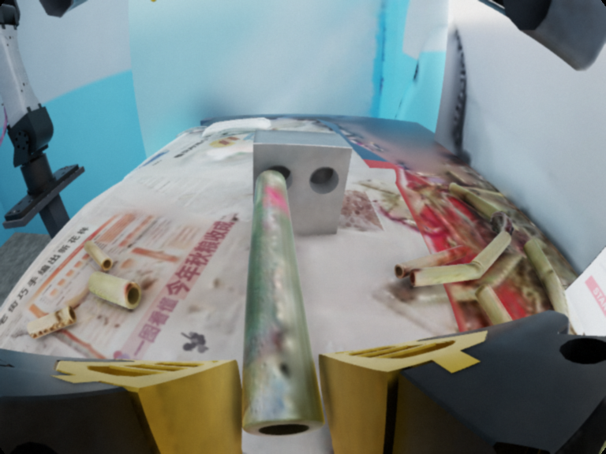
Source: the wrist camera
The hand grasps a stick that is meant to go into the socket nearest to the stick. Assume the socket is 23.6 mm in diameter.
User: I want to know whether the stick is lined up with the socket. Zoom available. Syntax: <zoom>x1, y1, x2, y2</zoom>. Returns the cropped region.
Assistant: <zoom>210, 140, 310, 240</zoom>
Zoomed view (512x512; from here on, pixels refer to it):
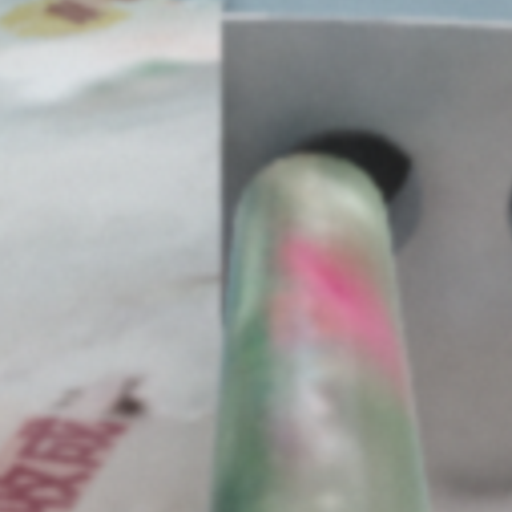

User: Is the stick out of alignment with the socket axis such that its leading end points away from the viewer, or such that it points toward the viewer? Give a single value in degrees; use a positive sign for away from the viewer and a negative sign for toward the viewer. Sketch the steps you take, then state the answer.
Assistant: If it were straight, the stick would be seen about 25° from end-on
It's seen about 22° from end-on
Its back end leans 25 - 22 = 3° toward the viewer, so its leading end points away from the viewer
=> 3

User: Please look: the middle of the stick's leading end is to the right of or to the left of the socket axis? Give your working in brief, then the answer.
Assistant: Leading end at (311, 222), socket at (344, 202)
Gap along the axis ≈ 5.9 mm
Pushed straight in, it lands at (310, 205)
Its miss has a component of 34.4 px to the left
Scale that way ≈ 6.7 px/mm
Offset = 34.4 / 6.7 = 5.1 mm
=> Left

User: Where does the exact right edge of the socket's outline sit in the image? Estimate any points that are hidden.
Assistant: (424, 196)

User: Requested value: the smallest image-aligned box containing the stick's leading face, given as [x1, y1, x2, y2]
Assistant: [236, 151, 386, 290]

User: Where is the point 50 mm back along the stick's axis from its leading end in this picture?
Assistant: (314, 395)

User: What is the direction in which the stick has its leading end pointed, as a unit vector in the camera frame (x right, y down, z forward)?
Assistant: [-0.12, -0.53, 0.84]

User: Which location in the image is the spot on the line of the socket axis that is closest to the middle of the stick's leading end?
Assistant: (346, 219)

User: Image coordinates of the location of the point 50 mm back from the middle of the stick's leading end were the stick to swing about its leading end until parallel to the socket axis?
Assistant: (320, 414)
